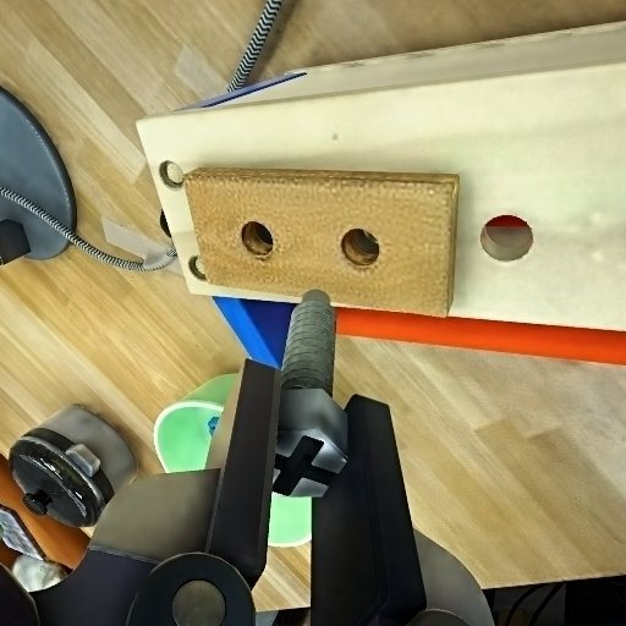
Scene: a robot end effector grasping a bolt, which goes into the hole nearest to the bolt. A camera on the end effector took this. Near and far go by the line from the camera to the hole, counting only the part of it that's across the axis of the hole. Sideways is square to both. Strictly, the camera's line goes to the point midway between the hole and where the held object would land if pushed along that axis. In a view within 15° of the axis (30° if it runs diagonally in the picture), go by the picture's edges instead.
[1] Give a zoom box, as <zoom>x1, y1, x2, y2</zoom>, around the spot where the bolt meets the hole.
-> <zoom>170, 180, 430, 440</zoom>
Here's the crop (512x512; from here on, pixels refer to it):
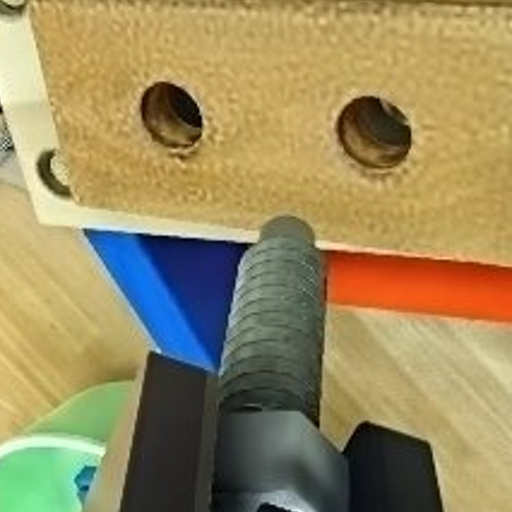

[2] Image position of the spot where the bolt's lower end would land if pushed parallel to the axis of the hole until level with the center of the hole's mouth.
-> [375, 133]

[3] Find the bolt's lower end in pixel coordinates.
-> [287, 237]

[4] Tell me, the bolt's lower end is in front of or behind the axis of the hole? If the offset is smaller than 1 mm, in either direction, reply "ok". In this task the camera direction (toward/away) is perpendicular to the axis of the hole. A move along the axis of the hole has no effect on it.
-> ok

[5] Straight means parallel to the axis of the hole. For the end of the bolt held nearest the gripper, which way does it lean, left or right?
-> right

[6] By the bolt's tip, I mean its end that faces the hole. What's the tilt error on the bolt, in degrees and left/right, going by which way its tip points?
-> 18° left

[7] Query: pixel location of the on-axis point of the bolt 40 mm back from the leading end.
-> [259, 468]

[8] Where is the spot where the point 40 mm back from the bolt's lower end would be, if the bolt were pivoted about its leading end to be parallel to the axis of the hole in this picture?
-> [119, 436]

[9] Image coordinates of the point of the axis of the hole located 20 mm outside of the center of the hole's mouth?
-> [323, 193]

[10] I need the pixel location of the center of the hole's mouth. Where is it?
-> [373, 134]

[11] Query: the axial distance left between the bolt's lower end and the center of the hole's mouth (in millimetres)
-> 33.0 mm

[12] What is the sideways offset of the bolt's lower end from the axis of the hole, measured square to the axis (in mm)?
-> 0.5 mm
